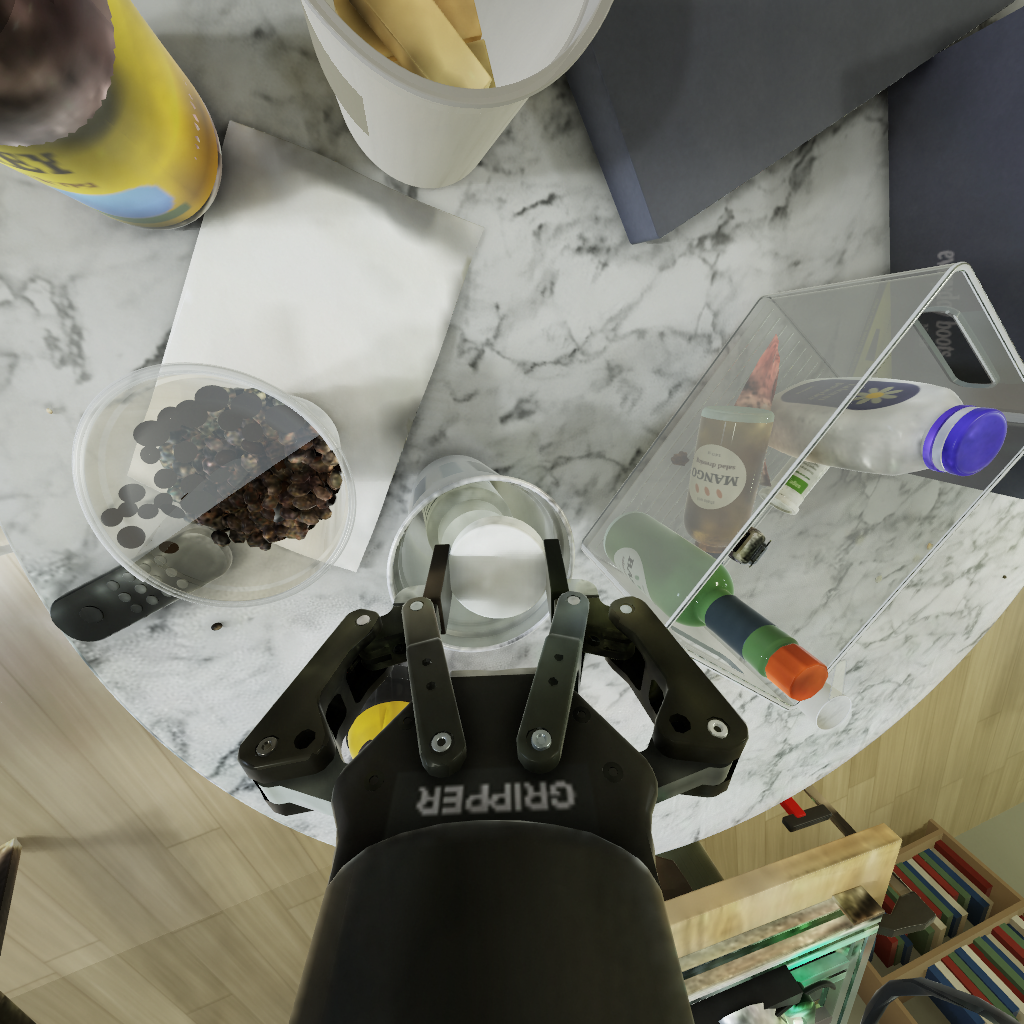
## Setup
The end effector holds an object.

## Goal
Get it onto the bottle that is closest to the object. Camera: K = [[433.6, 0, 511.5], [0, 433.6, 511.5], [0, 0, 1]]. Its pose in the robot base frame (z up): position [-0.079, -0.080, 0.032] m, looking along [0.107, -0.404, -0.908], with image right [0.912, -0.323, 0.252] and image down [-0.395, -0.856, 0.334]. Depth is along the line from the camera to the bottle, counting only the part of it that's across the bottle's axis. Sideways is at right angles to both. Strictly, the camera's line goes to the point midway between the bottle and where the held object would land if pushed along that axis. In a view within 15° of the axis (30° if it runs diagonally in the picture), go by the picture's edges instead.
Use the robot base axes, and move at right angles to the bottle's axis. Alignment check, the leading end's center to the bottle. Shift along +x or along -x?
-x

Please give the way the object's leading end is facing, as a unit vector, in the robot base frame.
[0.22, -0.14, -0.96]

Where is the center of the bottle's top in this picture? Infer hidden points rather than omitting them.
[478, 544]

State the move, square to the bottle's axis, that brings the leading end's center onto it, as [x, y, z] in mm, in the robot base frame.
[-5.4, -3.6, 0.0]

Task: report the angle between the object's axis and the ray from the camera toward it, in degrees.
24°

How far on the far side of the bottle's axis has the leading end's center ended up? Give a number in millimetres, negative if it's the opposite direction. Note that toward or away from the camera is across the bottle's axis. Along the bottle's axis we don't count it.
-3.3

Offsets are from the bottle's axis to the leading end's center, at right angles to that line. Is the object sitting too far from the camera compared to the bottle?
No

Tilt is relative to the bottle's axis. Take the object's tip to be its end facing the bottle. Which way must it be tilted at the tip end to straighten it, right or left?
left

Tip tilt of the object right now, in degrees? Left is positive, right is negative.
-13°

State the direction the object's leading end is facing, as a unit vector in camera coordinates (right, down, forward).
[0.01, -0.29, 0.96]

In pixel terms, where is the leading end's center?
[498, 562]

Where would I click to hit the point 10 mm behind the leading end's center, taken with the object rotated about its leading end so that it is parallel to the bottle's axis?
[503, 571]

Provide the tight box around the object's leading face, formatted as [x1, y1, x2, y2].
[449, 515, 547, 605]

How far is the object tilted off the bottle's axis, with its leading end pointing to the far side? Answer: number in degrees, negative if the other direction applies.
9

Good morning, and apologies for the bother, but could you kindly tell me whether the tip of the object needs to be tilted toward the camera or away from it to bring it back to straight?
Toward

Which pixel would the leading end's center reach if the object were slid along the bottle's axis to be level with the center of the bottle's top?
[485, 535]

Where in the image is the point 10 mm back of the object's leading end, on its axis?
[498, 570]

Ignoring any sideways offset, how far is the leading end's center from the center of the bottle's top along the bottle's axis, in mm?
33.5 mm
